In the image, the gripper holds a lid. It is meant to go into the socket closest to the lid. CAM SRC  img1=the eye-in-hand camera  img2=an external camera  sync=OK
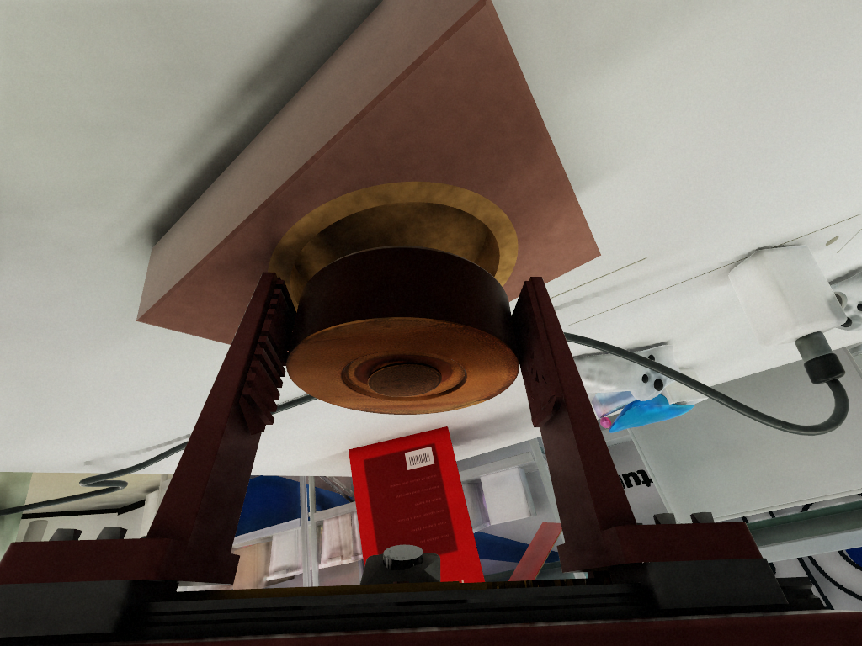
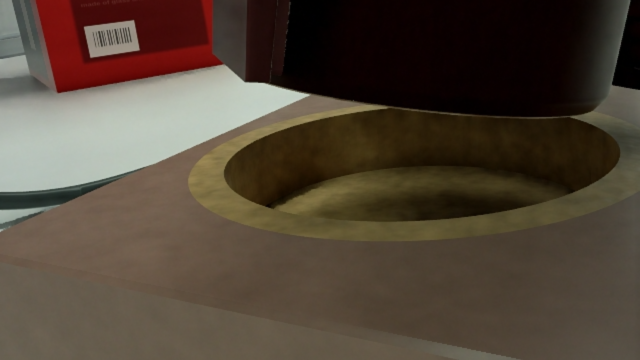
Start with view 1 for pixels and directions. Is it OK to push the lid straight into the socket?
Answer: No. Tilt the lid's back end 11° right and 3° to the far side, pivoting on its leading end. Then push it straight in.
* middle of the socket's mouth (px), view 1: [400, 283]
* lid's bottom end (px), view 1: [406, 313]
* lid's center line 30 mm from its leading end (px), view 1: [405, 383]
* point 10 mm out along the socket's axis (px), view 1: [404, 303]
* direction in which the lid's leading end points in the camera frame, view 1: [-0.02, -0.85, 0.53]
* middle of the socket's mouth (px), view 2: [412, 147]
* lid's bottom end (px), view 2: [409, 82]
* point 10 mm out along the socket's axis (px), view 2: [410, 104]
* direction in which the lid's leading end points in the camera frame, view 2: [-0.09, 0.96, 0.28]
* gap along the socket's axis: 14.9 mm
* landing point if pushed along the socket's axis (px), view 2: [413, 148]
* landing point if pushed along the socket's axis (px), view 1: [400, 283]
